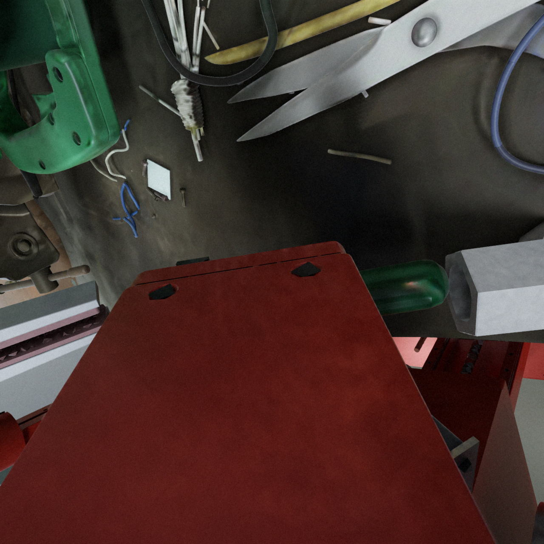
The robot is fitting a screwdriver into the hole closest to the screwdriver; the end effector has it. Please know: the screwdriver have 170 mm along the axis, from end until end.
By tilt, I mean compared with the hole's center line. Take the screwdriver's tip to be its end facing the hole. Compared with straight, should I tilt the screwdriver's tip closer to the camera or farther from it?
Closer to the camera.

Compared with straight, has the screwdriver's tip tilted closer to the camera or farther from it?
Farther from the camera.

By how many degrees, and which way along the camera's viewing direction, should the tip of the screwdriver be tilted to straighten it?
4° toward the camera

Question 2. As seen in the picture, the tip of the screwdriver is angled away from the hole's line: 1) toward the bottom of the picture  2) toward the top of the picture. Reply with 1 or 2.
2

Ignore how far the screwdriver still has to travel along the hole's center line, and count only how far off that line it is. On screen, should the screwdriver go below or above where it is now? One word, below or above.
below

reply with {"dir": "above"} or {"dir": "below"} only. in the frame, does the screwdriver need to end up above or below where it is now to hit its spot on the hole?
{"dir": "below"}

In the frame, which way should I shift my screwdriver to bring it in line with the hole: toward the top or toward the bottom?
bottom

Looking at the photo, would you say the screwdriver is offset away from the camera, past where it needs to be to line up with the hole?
Yes

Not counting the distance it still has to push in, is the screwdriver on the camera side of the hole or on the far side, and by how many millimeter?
On the far side, 4.3 mm.
